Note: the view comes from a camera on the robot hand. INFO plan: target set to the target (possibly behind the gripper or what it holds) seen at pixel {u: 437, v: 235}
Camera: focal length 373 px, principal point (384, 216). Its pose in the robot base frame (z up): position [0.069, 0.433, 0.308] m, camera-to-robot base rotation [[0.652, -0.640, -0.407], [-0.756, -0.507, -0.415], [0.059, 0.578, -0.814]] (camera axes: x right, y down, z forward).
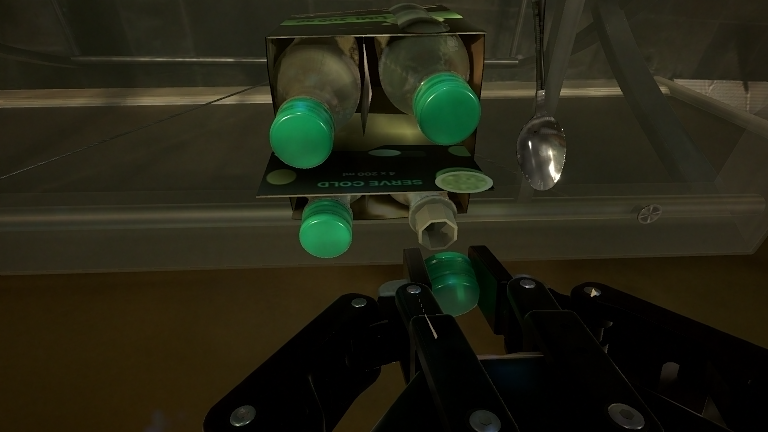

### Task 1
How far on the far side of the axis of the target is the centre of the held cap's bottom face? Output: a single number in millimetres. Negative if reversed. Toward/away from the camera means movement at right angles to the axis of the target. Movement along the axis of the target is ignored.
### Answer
1.8

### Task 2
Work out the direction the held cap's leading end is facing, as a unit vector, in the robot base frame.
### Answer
[0.09, 0.08, -0.99]

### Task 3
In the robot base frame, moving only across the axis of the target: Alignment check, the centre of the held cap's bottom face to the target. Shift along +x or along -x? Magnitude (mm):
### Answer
+x, 2.4 mm

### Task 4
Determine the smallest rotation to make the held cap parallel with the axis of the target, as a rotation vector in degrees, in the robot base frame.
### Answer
[-5, 5, 0]

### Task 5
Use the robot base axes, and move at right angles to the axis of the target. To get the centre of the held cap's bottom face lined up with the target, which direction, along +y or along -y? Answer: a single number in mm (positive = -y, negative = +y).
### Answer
-0.7

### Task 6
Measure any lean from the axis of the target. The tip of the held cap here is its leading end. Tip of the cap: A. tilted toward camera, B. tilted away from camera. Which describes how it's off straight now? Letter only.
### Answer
A

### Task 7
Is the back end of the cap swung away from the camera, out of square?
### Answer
Yes

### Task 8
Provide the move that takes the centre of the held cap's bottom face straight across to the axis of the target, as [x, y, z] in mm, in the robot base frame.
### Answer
[2.4, 0.7, 0.0]
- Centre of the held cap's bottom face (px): (443, 269)
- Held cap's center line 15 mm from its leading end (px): (450, 297)
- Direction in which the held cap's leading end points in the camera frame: [-0.06, -0.67, 0.74]
